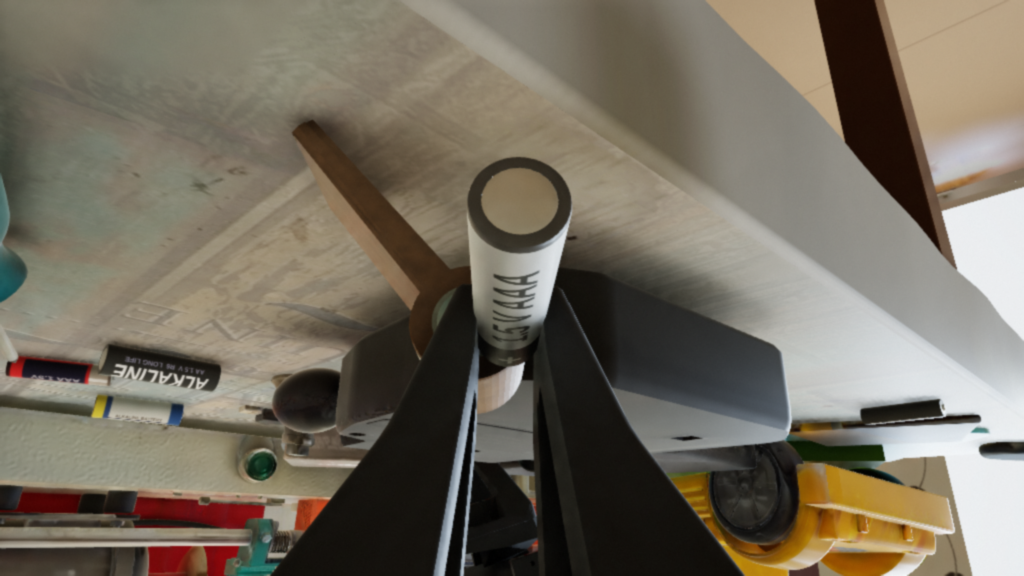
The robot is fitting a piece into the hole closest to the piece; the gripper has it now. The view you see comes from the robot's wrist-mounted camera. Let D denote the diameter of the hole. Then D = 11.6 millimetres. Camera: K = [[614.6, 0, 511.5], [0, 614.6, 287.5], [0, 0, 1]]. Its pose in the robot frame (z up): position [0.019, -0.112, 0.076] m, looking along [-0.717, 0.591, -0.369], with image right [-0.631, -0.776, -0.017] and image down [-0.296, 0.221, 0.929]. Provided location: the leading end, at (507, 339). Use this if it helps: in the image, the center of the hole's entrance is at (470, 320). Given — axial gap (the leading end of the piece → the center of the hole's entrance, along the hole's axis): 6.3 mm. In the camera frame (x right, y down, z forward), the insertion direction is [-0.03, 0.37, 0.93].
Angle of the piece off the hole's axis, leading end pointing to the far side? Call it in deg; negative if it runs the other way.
-0.7
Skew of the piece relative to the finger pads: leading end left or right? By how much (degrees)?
0.1 degrees right
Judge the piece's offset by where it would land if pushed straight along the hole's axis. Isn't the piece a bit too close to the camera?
Yes
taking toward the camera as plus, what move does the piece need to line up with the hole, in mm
-5.4 mm
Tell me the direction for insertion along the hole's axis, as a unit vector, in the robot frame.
[-0.76, 0.65, 0.00]
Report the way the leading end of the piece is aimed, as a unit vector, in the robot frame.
[-0.75, 0.66, 0.01]
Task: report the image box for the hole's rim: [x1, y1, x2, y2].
[436, 290, 503, 352]
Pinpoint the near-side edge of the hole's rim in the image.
(470, 353)
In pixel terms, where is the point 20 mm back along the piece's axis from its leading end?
(511, 293)
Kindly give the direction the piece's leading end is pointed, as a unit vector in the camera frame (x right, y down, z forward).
[-0.03, 0.38, 0.92]
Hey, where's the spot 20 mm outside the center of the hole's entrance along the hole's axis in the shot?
(465, 276)
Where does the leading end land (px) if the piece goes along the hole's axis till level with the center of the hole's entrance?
(506, 349)
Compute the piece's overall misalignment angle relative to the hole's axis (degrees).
0.8
